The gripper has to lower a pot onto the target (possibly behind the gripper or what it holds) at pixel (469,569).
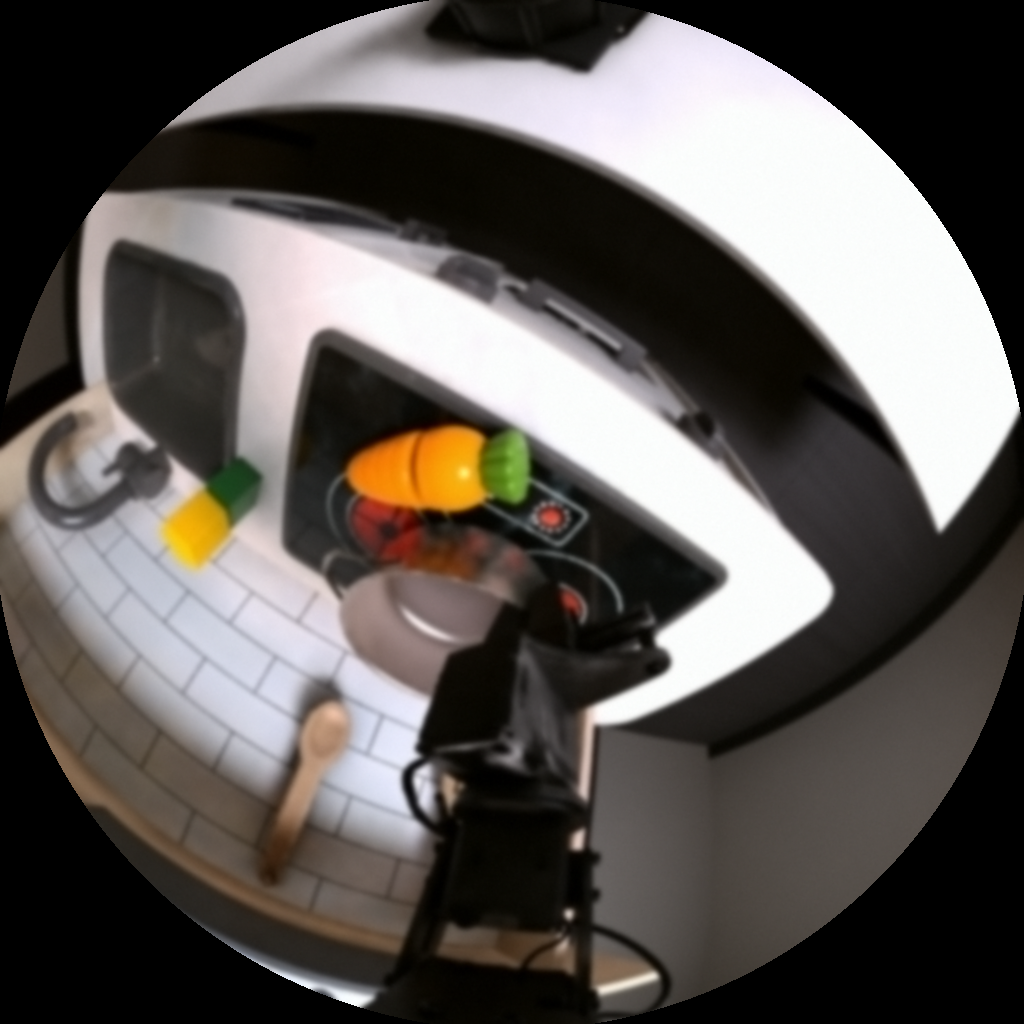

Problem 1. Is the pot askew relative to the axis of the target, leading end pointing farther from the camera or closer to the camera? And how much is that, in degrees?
5 deg farther
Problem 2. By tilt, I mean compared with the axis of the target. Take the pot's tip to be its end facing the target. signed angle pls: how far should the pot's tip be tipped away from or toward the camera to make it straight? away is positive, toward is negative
-5°
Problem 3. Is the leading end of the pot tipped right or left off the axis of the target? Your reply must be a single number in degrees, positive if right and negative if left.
-1
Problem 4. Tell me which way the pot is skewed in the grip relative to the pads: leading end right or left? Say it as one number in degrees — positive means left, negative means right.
-5
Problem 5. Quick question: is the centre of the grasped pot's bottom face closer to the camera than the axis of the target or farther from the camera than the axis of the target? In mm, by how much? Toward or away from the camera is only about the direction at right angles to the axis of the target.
8.5 mm farther
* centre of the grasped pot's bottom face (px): (464, 590)
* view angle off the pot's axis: 47 deg
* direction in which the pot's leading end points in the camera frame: [0.13, -0.52, 0.84]
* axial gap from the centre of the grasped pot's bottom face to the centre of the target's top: 10.1 mm
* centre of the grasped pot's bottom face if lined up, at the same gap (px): (465, 581)
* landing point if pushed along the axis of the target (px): (468, 578)
